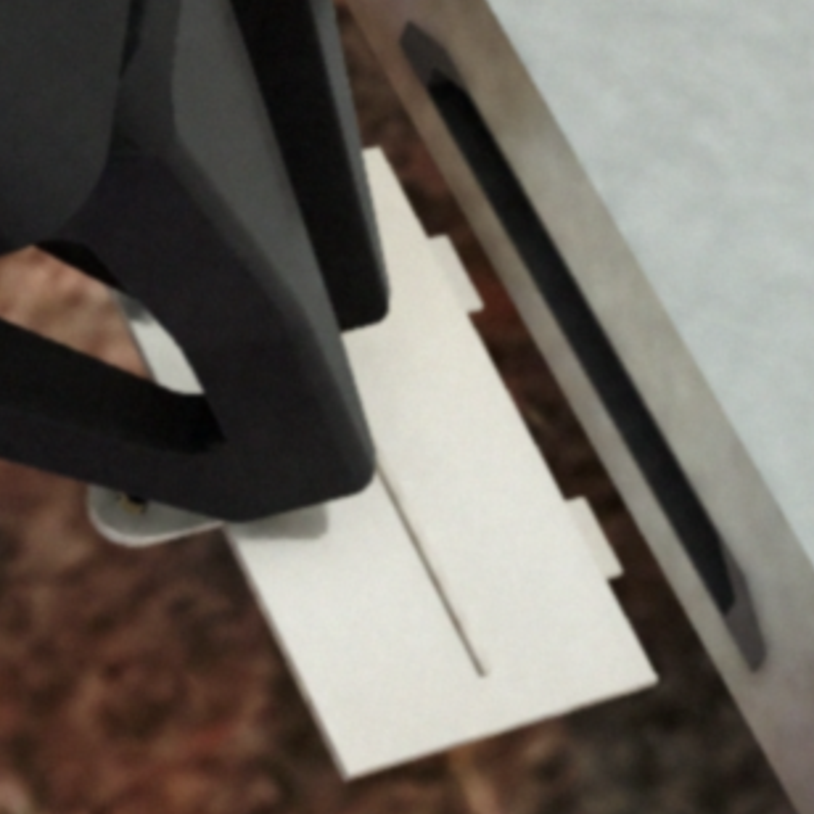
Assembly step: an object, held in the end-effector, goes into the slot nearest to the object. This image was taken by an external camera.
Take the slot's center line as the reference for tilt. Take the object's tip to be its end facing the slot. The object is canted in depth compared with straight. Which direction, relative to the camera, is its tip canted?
Away from the camera
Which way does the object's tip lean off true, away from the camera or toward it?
Away
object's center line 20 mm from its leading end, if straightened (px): (335, 449)
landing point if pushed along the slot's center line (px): (554, 396)
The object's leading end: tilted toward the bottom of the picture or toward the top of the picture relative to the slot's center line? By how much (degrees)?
0°
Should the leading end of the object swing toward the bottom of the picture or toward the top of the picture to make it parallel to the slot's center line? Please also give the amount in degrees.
0°
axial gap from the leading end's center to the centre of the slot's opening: 2 mm
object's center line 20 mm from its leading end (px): (339, 450)
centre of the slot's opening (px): (578, 324)
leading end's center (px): (532, 402)
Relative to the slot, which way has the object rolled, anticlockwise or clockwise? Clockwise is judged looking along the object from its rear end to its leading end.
clockwise
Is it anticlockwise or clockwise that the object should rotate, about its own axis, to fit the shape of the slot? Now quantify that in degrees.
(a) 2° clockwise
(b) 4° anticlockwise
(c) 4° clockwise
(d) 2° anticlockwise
b
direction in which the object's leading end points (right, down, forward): [0.80, -0.21, 0.56]
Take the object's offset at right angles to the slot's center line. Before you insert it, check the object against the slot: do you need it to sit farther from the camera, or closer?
Closer
